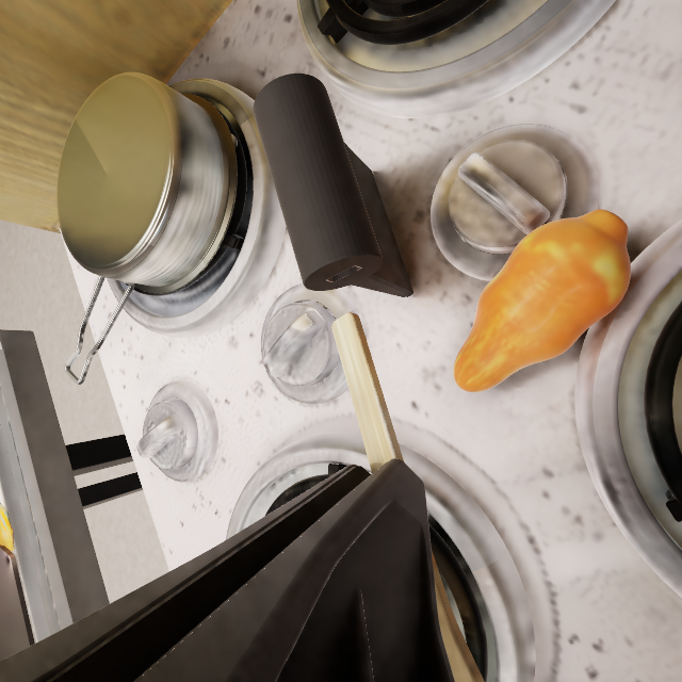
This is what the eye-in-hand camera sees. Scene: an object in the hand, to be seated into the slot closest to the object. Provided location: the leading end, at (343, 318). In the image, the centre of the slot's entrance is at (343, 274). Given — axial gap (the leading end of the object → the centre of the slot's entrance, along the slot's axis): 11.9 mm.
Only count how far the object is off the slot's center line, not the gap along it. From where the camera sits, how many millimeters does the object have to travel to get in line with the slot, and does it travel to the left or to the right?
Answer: 4 mm, to the right
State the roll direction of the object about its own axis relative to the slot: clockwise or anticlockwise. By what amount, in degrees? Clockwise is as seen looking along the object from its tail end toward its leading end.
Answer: Anticlockwise, 10°
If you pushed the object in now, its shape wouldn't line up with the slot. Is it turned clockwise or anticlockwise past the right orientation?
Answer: It's turned anticlockwise past it.
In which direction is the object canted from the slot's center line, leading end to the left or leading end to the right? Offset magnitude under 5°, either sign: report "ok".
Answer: ok
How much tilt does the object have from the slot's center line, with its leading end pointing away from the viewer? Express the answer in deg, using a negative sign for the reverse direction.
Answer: 12
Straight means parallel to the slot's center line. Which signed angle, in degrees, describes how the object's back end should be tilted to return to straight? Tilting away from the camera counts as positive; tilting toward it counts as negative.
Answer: +12°
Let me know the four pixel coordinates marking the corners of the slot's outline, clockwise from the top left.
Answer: (326, 279), (354, 265), (361, 268), (333, 282)
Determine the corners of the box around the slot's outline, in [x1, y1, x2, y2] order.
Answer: [326, 265, 361, 282]
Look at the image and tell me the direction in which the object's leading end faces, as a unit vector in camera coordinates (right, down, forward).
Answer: [-0.25, -0.89, 0.38]
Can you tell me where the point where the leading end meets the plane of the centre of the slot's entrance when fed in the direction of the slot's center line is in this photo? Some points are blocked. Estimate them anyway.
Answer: (331, 278)
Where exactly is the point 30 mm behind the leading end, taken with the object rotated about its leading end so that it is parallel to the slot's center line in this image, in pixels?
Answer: (376, 426)
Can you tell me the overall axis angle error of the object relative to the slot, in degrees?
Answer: 12°
